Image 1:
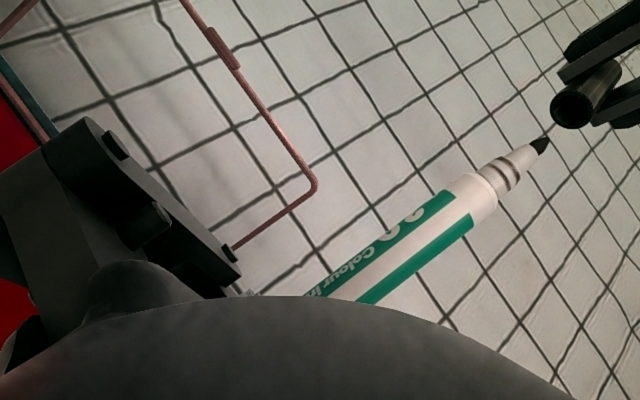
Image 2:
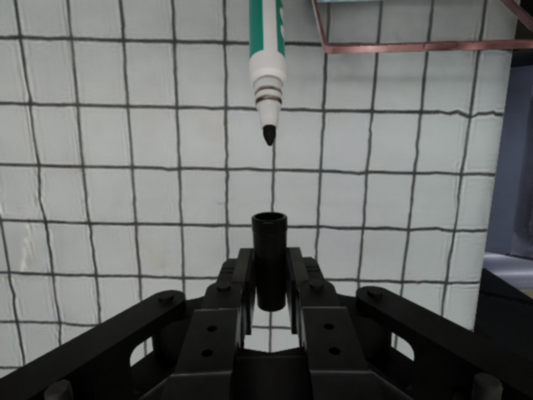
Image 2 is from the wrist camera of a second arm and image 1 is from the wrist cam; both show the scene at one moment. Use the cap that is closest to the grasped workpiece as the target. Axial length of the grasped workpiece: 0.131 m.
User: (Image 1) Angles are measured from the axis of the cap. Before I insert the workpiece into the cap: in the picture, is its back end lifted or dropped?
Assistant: Dropped
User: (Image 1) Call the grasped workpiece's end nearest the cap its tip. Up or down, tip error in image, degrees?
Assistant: Up 23°
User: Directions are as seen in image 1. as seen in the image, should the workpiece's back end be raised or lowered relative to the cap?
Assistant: it should be raised.
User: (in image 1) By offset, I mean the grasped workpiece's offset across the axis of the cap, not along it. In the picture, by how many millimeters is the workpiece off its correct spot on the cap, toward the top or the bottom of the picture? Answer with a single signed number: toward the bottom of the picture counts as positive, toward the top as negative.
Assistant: -4 mm
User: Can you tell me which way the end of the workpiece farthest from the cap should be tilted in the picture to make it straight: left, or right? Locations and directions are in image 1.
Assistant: Right
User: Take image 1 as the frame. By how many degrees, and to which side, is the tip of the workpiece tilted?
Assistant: 19° to the right
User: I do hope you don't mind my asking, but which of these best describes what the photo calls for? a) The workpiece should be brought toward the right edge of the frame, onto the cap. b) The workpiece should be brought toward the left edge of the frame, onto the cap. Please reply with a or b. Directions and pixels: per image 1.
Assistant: b
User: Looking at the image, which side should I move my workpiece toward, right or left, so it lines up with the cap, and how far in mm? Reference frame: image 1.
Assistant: Left, 2 mm
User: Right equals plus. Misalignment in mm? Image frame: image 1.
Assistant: 2 mm
